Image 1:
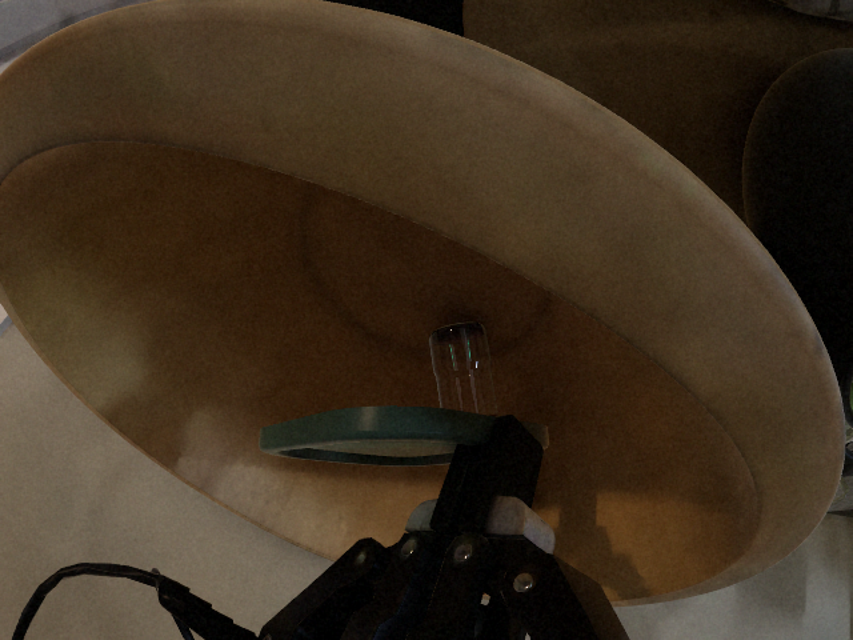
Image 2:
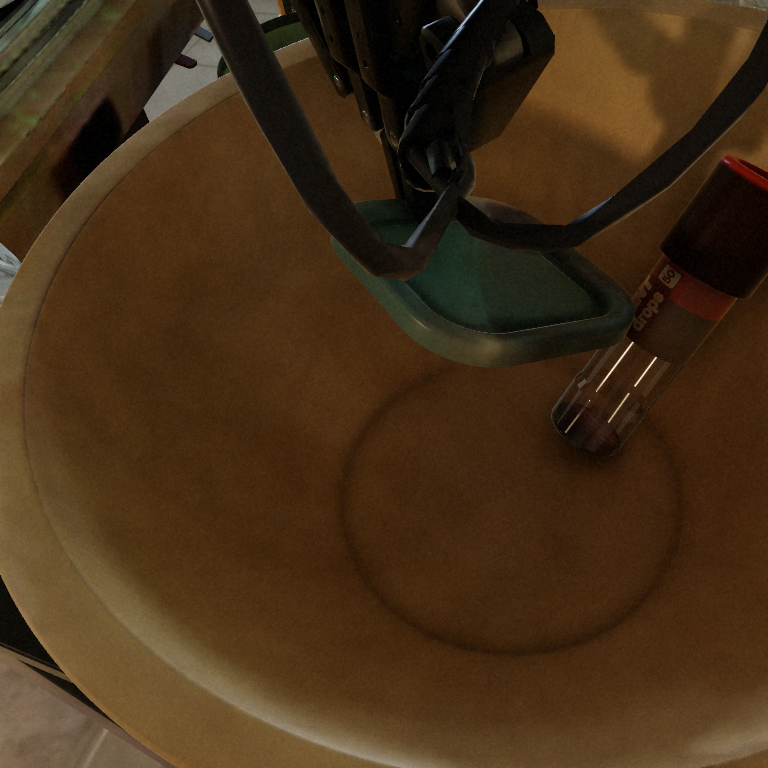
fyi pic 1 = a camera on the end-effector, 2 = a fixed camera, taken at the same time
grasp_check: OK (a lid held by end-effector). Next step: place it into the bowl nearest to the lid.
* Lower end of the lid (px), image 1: (402, 436)
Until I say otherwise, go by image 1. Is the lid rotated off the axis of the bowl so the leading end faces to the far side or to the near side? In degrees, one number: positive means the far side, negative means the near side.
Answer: -14
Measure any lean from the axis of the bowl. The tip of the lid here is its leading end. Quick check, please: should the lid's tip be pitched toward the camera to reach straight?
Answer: No
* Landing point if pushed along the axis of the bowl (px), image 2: (481, 319)
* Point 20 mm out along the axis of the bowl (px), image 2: (502, 334)
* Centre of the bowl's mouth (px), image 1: (365, 390)
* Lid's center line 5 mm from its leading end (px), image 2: (483, 266)
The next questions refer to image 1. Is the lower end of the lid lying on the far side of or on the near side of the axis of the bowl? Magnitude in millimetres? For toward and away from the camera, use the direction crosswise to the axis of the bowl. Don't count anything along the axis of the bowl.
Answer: 17.5 mm to the near side
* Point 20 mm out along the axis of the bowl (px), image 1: (348, 428)
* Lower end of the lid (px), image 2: (478, 278)
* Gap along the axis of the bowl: 21.5 mm
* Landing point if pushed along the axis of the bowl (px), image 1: (418, 390)
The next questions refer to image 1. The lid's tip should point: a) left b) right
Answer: b
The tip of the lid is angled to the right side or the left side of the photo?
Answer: It is angled to the left side.
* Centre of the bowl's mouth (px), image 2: (504, 372)
